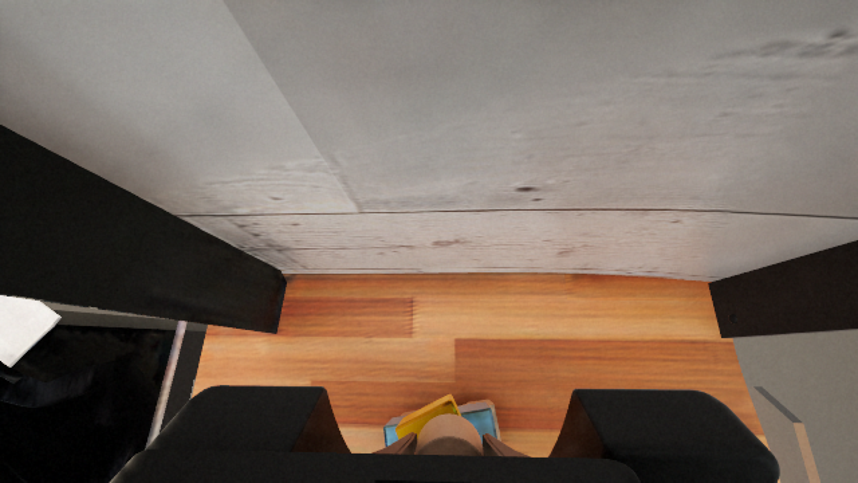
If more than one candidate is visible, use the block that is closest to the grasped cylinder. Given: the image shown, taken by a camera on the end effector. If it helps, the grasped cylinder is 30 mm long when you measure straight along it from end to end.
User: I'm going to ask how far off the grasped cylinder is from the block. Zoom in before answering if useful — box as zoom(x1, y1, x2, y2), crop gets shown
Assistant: zoom(380, 283, 580, 483)
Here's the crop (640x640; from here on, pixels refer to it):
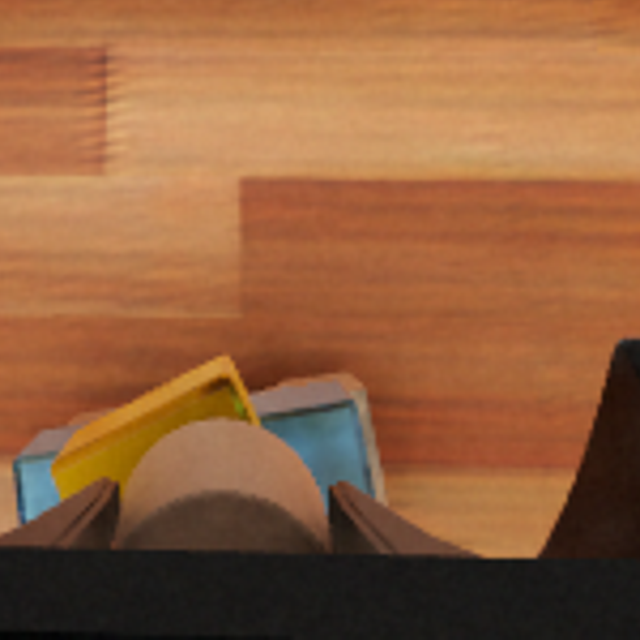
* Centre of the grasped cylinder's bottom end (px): (222, 530)
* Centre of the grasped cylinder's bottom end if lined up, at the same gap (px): (180, 528)
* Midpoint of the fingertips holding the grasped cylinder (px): (215, 509)
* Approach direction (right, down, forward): [0.06, 0.32, 0.95]
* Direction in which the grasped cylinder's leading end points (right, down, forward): [0.06, 0.20, 0.98]
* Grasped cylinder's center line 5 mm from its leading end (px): (222, 544)
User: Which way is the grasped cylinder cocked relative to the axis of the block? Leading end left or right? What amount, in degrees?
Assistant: 0 degrees
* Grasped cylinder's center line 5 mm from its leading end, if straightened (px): (222, 539)
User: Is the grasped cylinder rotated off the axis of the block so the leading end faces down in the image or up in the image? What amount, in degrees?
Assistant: Up, 7 degrees
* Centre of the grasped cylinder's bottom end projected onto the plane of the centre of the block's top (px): (222, 522)
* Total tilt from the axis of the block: 7 degrees
